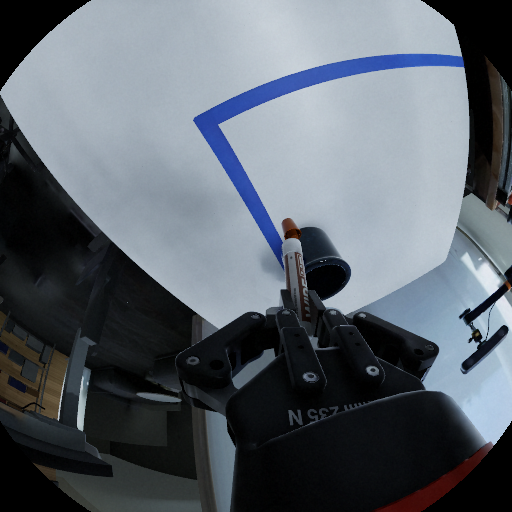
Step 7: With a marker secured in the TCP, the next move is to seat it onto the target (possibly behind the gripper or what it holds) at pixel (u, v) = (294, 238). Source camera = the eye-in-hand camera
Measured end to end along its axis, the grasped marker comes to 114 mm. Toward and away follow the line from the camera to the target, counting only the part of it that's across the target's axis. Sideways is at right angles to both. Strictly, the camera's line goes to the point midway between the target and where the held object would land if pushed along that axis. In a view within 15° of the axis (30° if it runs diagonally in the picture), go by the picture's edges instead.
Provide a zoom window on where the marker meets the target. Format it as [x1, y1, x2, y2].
[240, 220, 340, 320]
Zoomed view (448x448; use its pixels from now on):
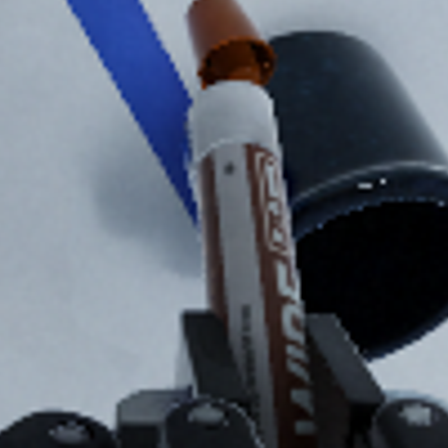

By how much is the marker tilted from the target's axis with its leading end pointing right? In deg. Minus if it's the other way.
+11

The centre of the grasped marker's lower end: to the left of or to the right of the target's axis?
left

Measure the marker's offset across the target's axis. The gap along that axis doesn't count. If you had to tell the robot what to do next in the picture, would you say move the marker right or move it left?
I'd say move it right.

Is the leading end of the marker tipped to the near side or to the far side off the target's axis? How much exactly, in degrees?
4° to the near side

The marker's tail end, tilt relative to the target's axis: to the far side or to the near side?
far side

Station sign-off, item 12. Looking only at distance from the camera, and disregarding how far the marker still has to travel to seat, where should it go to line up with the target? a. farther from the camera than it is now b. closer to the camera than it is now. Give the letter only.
a

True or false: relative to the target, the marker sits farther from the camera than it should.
False
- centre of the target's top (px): (243, 84)
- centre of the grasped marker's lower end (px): (230, 109)
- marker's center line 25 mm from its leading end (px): (242, 202)
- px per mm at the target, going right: 4.4
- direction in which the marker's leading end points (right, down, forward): [0.02, -0.77, 0.64]
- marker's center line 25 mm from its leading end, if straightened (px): (262, 190)
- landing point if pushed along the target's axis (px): (215, 72)
